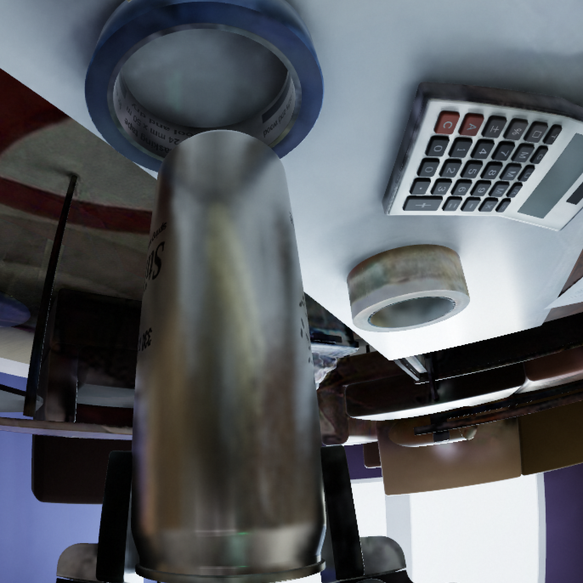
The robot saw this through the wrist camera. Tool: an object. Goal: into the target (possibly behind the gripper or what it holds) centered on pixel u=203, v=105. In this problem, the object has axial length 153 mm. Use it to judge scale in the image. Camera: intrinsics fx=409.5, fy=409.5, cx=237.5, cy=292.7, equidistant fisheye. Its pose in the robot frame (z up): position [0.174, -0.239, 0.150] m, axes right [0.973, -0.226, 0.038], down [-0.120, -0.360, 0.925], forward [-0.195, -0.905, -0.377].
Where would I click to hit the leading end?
[221, 172]
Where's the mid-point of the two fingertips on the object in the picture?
[227, 453]
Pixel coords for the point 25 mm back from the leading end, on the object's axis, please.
[222, 213]
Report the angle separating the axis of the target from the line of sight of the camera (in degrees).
42°
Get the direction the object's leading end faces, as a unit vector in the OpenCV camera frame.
[-0.03, -0.85, 0.53]
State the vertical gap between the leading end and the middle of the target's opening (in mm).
8.9 mm
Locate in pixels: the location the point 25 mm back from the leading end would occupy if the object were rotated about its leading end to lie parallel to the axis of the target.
[222, 219]
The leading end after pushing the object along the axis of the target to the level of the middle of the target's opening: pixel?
[221, 157]
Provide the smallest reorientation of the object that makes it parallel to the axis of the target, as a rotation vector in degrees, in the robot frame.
[9, -2, 0]
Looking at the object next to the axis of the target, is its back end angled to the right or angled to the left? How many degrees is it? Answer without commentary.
left, 1°
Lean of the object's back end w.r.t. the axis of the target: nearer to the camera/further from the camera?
nearer
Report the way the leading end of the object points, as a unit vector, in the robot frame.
[-0.03, -0.16, -0.99]
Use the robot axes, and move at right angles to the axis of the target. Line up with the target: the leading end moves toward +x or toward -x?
+x
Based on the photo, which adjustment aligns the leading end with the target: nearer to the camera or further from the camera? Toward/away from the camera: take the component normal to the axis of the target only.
nearer
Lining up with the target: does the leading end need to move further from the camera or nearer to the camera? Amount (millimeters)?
nearer, 32.0 mm
